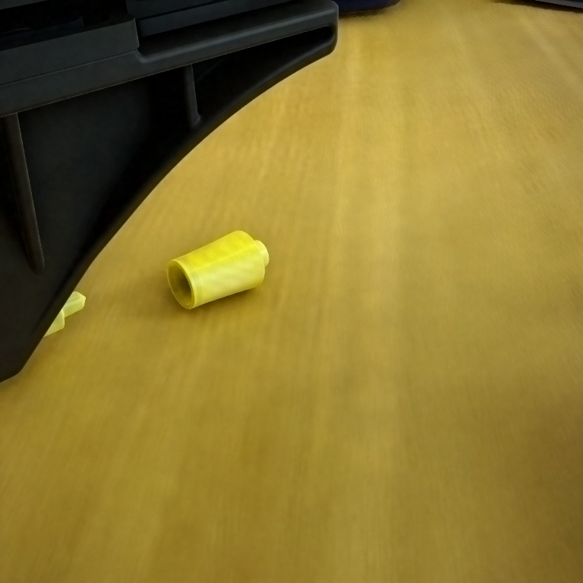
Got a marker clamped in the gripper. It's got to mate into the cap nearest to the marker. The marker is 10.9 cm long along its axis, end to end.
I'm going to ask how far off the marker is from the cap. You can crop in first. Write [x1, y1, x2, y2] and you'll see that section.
[40, 190, 240, 390]
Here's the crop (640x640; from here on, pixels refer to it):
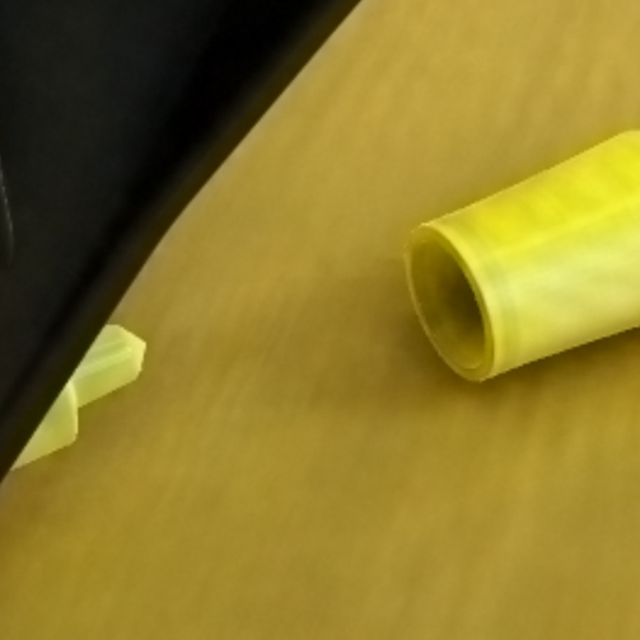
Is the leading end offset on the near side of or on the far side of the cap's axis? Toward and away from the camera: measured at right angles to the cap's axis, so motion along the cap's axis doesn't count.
far side
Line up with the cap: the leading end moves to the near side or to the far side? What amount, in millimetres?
5 mm to the near side
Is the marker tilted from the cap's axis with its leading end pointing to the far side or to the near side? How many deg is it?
1.2 degrees to the far side
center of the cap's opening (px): (447, 304)
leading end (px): (146, 343)
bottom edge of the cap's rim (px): (473, 367)
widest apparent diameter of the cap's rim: 136 px
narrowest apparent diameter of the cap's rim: 55 px
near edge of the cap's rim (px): (474, 295)
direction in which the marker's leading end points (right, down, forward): [0.76, -0.35, 0.56]
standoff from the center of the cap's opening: 26 mm
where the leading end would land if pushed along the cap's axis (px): (402, 247)
